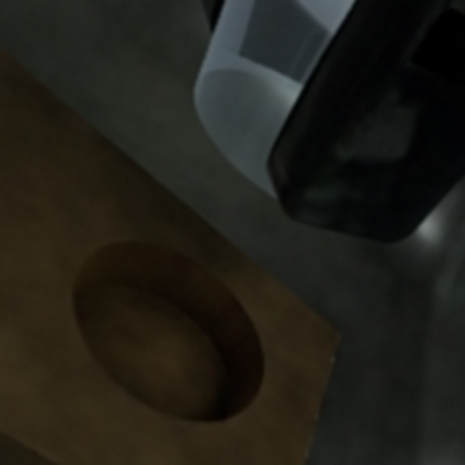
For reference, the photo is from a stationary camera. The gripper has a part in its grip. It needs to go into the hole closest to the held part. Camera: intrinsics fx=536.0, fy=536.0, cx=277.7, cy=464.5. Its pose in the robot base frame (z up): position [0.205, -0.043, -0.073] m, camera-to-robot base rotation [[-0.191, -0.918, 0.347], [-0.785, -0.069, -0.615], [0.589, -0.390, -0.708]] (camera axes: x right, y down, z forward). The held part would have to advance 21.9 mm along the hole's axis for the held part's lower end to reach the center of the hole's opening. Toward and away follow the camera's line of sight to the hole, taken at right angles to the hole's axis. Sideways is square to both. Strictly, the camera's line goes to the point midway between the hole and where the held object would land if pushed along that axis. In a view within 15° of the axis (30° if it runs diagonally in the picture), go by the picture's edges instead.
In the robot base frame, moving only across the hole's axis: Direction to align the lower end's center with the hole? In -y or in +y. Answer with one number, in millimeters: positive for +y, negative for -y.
+9.7

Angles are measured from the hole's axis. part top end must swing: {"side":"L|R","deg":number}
{"side":"R","deg":8}

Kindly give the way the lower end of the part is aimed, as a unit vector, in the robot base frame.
[-0.05, -0.13, -0.99]

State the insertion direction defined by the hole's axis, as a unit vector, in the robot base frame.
[0.00, 0.00, -1.00]

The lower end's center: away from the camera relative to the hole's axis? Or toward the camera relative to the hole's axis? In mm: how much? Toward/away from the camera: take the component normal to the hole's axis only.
21.4 mm away

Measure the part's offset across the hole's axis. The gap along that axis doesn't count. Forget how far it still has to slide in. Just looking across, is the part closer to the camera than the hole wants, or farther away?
farther away

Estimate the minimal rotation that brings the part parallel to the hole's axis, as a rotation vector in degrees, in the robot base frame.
[8, -3, 0]

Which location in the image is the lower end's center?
(292, 143)

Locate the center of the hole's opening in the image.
(178, 328)

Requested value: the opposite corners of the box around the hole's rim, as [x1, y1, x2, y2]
[72, 241, 264, 421]

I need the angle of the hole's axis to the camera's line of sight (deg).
47

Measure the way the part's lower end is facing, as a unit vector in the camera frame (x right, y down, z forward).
[-0.47, 0.44, 0.76]

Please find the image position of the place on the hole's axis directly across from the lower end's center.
(262, 223)

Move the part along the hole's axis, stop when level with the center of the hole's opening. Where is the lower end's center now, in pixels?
(214, 247)
